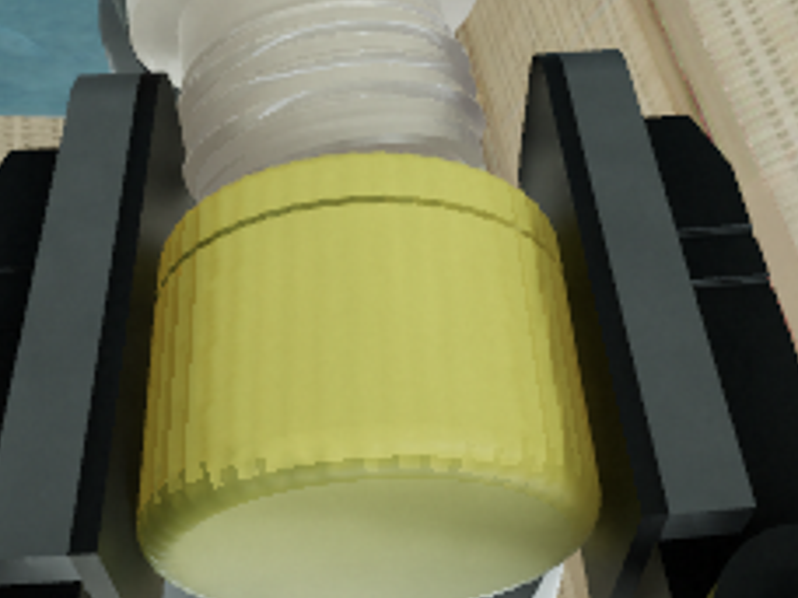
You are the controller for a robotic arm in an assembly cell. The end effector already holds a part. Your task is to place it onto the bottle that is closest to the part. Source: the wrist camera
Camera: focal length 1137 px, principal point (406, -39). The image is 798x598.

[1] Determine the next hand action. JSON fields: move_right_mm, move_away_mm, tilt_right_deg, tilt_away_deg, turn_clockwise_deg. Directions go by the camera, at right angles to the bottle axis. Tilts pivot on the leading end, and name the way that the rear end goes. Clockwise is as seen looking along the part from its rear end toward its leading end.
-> {"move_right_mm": -0.1, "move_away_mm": 5.8, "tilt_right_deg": 8, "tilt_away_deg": 12, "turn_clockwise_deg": 0}

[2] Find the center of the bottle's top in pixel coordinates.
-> (346, 200)

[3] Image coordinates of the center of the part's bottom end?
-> (360, 262)

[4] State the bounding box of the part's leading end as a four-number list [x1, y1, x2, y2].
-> [160, 146, 555, 353]

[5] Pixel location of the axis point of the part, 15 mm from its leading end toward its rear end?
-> (368, 455)

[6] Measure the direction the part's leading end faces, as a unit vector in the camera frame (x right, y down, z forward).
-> [-0.07, -0.71, 0.70]

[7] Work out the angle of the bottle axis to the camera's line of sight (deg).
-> 69

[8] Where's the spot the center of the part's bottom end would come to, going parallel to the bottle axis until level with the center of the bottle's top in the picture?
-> (342, 174)

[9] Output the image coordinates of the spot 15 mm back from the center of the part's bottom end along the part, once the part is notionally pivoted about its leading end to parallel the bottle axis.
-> (401, 463)
